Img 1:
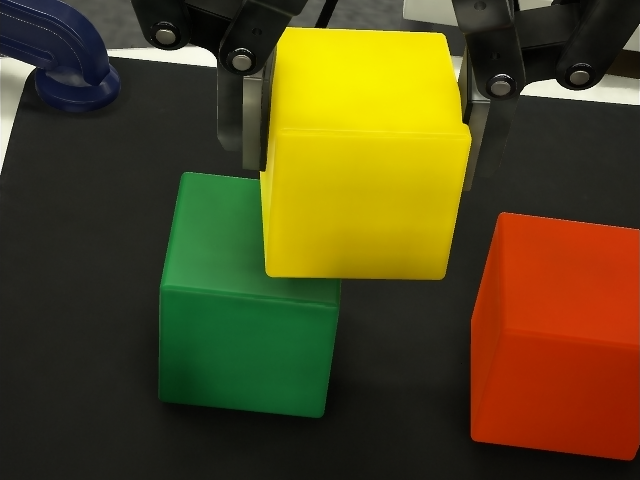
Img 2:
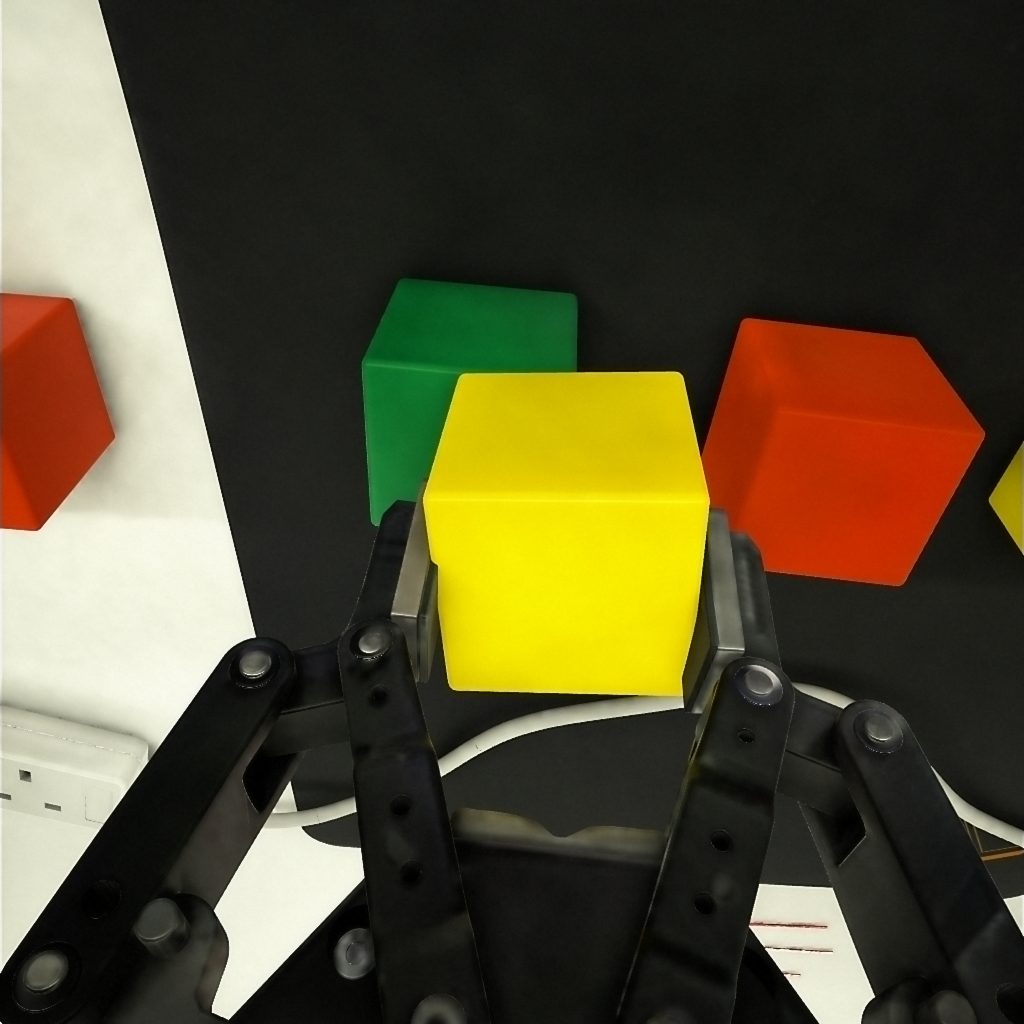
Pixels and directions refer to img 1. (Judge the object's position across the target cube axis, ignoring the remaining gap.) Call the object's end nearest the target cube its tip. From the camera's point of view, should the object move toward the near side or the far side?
Toward the near side.
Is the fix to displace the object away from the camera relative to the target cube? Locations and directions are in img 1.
No
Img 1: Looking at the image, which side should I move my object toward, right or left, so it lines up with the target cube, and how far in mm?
Left, 25.4 mm
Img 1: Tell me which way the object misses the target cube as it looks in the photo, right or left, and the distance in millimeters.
Right, 25.4 millimeters
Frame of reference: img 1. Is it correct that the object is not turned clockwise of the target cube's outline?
Yes
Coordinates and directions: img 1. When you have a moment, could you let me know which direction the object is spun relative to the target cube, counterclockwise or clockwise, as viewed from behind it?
Counterclockwise
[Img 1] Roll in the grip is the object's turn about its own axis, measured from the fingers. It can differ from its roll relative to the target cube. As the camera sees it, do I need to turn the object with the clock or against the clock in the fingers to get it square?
with
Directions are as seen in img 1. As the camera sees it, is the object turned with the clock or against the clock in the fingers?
against
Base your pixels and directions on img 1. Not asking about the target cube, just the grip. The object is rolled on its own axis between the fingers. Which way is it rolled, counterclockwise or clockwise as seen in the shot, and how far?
Counterclockwise, 7°
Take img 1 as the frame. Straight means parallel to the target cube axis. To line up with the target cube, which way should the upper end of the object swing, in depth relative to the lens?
Toward the lens
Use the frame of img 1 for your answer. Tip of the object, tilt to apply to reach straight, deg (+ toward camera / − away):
-3°
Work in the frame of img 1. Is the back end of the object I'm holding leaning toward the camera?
No.
